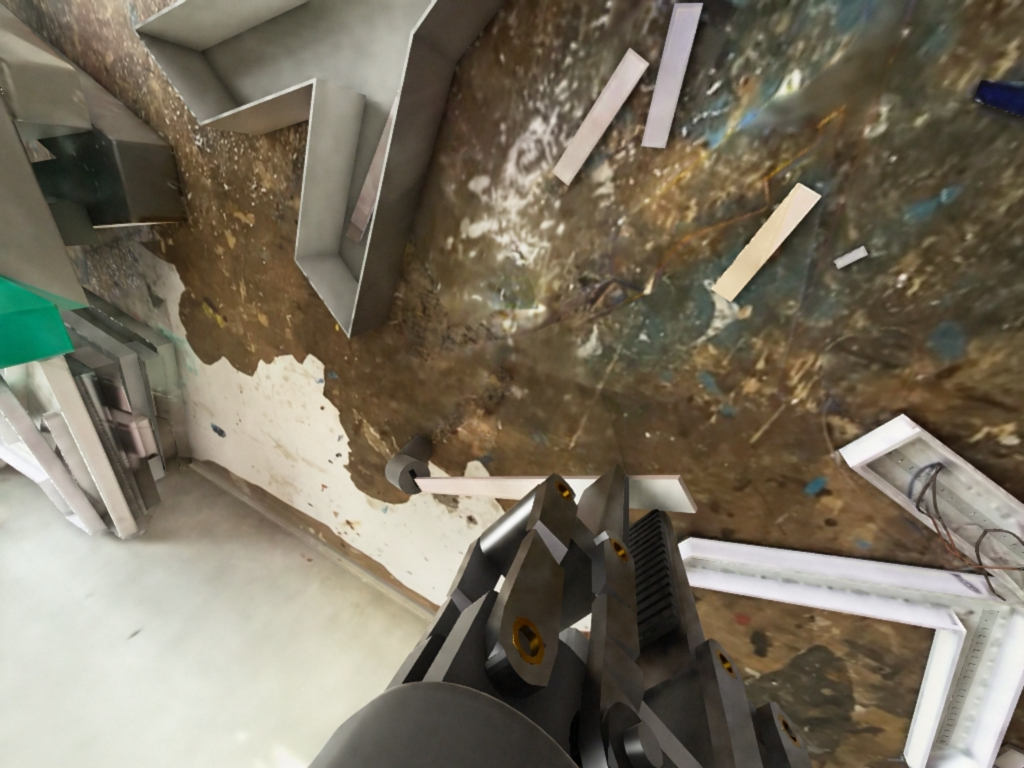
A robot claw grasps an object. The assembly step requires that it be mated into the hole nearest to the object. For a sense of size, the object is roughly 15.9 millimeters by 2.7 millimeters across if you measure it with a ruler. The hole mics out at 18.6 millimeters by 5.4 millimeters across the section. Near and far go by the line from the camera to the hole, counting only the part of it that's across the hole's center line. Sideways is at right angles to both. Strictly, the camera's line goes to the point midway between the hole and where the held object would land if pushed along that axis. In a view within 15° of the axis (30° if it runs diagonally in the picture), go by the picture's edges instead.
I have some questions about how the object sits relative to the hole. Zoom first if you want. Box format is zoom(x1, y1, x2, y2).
zoom(380, 450, 480, 550)
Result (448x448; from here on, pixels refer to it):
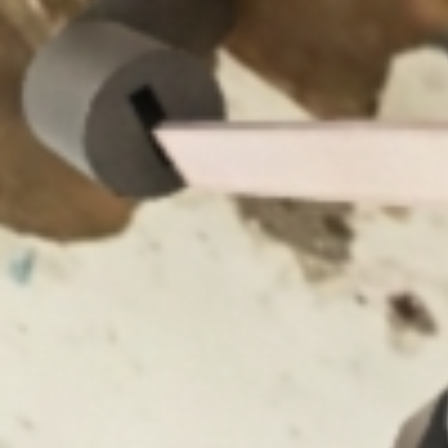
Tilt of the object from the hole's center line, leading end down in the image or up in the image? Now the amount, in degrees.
Down, 10.1°
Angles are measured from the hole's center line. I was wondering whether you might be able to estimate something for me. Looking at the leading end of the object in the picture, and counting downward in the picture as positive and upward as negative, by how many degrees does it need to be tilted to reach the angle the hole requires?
-10.1°
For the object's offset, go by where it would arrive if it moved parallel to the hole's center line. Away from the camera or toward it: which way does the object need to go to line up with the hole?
toward
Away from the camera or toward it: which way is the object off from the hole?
away
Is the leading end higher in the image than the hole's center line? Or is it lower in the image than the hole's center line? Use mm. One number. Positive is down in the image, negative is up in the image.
3.2
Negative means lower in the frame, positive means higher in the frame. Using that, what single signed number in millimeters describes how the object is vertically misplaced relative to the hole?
-3.2 mm
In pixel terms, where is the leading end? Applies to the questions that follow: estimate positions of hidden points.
(177, 156)
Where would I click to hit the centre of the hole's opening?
(156, 125)
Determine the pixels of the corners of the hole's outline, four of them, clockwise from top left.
(126, 96), (148, 82), (186, 153), (164, 168)
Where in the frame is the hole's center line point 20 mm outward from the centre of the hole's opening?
(188, 143)
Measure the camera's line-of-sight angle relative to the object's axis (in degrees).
22.0°
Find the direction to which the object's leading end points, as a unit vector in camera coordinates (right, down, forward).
[-0.58, 0.20, 0.79]
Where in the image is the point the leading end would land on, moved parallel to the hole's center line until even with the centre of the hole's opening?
(160, 145)
